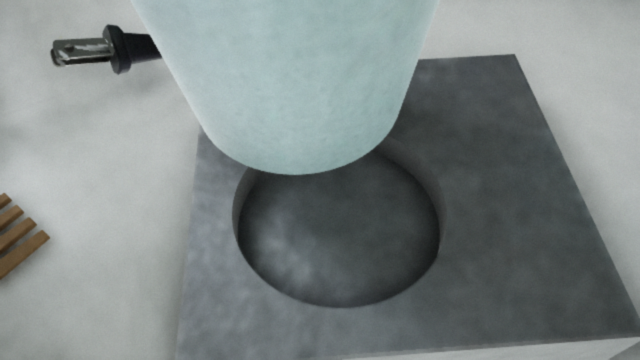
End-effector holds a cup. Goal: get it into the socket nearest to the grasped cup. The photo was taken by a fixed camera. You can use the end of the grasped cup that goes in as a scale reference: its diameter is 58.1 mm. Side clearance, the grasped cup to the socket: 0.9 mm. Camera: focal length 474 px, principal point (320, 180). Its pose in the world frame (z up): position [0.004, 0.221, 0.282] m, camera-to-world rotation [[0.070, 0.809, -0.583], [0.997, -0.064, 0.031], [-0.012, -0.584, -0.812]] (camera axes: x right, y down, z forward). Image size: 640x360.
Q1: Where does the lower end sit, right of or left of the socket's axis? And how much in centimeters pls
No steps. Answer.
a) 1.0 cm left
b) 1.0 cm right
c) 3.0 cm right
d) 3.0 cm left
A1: a
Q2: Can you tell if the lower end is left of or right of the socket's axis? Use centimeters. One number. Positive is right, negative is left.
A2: -1.0
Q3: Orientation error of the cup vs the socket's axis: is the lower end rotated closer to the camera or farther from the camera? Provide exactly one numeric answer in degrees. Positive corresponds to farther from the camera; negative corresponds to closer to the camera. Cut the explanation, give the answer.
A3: +0.5
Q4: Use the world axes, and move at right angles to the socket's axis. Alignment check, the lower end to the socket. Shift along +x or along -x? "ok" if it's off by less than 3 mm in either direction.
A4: +x
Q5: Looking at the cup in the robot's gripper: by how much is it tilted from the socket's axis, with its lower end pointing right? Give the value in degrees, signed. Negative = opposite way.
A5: +0.7
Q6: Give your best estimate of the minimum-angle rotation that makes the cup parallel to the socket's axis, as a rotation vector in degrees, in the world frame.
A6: [-1, 0, 0]
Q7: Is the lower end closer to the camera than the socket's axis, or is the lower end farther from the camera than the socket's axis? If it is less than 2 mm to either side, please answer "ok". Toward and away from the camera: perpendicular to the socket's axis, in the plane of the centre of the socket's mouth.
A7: Farther
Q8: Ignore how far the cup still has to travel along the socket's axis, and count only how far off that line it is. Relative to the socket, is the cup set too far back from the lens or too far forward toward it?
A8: Too far back from the lens, 24 mm.
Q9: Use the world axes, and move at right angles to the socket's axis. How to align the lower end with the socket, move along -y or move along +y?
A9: +y
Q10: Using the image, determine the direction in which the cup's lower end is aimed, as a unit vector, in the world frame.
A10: [-0.01, 0.01, -1.00]
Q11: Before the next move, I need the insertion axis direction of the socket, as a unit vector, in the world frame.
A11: [0.00, 0.00, -1.00]
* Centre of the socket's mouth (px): (338, 204)
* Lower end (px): (299, 97)
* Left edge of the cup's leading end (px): (200, 100)
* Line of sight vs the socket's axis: 32.8°
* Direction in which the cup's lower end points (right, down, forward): [0.02, 0.58, 0.82]
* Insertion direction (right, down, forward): [0.01, 0.58, 0.81]
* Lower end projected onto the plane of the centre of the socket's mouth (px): (302, 139)
